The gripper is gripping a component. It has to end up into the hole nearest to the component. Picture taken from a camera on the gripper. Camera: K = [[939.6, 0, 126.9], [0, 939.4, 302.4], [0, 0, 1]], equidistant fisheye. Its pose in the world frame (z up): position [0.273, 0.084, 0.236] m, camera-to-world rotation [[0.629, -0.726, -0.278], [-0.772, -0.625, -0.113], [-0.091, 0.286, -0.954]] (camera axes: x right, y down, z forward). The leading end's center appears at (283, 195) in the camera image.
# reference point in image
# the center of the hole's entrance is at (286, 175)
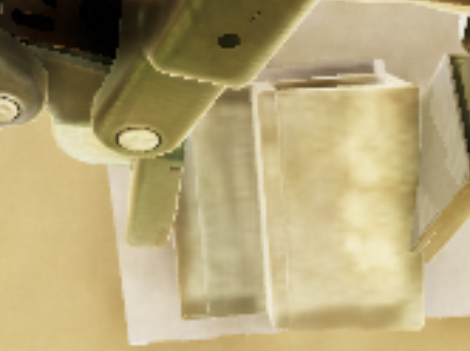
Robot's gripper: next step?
Swing the component's tail end 5° to the left and 4° toward the top of the picture, pivoting on its leading end. Move the component 2.1 mm to the right and 0.9 mm toward the top of the picture. Then guide it straight in.

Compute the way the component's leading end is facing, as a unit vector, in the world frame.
[-0.01, 0.12, -0.99]

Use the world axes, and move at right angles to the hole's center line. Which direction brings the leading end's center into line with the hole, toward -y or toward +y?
-y

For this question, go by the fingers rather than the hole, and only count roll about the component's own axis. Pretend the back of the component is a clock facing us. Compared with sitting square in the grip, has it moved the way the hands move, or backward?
It has moved backward, 10°.

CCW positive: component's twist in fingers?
+10°

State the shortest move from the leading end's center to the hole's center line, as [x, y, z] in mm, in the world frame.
[2.0, -1.1, 0.0]

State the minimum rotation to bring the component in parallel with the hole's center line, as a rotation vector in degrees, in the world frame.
[-7, 0, 0]

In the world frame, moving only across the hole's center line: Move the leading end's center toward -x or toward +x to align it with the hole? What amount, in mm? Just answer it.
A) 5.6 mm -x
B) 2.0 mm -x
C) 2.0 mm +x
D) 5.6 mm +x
C
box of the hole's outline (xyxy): [169, 58, 397, 289]
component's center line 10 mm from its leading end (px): (292, 209)
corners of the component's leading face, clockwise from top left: (158, 91), (387, 71), (394, 292), (180, 315)
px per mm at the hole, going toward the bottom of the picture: 4.8
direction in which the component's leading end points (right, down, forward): [0.00, -0.35, 0.94]
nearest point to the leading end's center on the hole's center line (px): (294, 191)
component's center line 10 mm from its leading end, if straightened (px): (287, 205)
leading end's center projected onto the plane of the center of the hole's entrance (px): (276, 179)
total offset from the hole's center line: 2.2 mm
